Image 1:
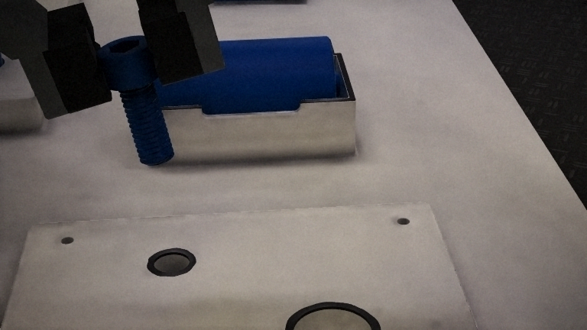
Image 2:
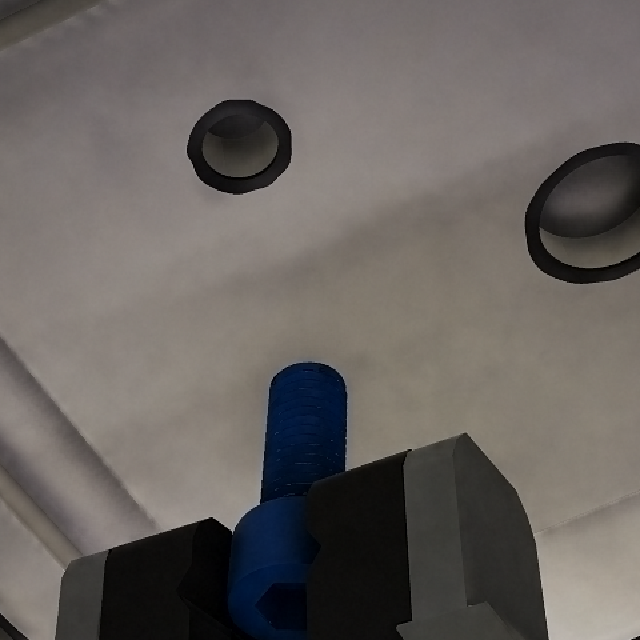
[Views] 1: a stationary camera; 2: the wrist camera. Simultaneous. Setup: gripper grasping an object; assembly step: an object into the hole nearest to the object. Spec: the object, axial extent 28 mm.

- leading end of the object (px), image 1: (157, 157)
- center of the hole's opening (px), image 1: (171, 262)
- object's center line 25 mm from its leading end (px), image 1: (127, 58)
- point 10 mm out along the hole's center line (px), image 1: (168, 229)
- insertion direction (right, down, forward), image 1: [0.02, 0.88, 0.48]
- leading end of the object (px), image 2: (308, 390)
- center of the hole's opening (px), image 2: (240, 147)
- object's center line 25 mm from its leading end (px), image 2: (298, 580)
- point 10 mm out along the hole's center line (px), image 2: (249, 194)
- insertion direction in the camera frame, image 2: [-0.18, -0.65, 0.74]
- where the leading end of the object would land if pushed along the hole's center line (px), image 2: (269, 203)
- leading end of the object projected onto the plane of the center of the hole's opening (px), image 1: (169, 282)

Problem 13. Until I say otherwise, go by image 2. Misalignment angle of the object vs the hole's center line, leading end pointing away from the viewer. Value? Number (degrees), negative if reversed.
-1

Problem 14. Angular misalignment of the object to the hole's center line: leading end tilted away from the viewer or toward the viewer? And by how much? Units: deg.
toward, 1 degree

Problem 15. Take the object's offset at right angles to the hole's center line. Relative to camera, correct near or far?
Near

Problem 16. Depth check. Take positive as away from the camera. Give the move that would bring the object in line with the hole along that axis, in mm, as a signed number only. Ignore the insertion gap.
-8.6

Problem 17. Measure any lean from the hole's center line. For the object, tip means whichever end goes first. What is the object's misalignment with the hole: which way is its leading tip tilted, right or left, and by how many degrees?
Right, 10 degrees

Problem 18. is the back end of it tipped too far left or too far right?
left

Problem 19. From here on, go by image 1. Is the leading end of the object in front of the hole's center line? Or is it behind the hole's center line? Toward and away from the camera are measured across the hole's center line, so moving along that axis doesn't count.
in front

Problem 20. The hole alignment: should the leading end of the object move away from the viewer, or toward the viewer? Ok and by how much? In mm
away, 8.7 mm

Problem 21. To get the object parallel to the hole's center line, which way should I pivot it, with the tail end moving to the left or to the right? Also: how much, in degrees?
right, 10 degrees
